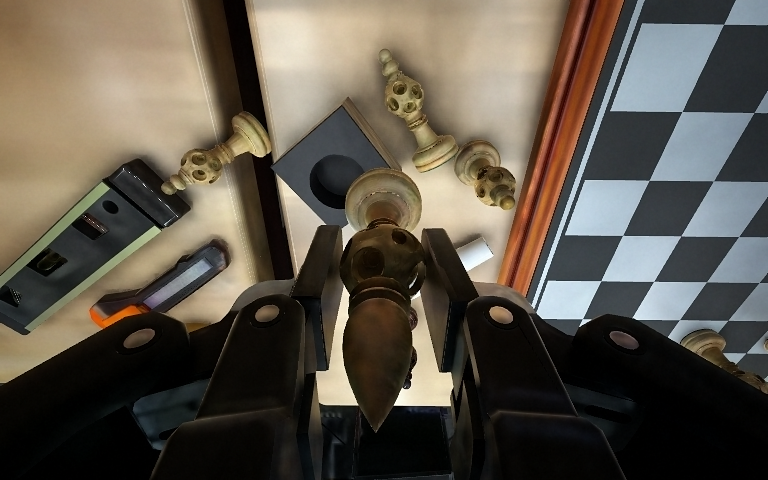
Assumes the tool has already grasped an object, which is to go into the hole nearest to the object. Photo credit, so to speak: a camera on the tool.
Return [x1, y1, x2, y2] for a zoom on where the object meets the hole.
[120, 20, 580, 480]
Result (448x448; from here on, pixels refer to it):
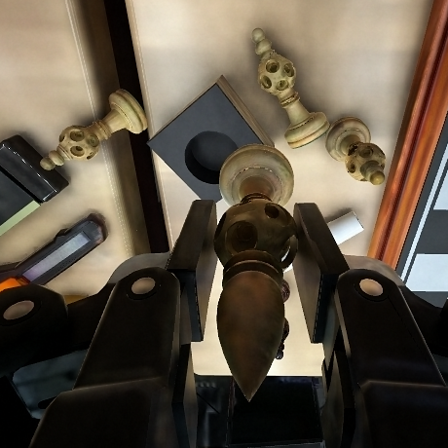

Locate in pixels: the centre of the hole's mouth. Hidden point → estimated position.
(212, 158)

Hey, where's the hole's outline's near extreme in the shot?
(217, 131)

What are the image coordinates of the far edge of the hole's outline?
(208, 183)

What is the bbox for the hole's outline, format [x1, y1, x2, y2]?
[184, 131, 240, 184]

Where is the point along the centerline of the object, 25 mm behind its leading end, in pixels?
(256, 207)

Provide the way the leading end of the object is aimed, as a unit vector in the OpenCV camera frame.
[0.00, -0.53, 0.85]

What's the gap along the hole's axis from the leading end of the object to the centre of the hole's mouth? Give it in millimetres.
53.0 mm

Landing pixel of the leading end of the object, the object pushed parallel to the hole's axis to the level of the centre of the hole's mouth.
(256, 138)

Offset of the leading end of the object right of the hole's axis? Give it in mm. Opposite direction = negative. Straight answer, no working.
22.8

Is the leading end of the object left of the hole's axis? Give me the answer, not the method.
No

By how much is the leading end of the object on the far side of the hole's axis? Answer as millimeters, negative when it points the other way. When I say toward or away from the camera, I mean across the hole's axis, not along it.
-17.6

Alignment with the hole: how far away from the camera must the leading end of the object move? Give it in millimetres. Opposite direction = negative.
17.6

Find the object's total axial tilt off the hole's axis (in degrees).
0
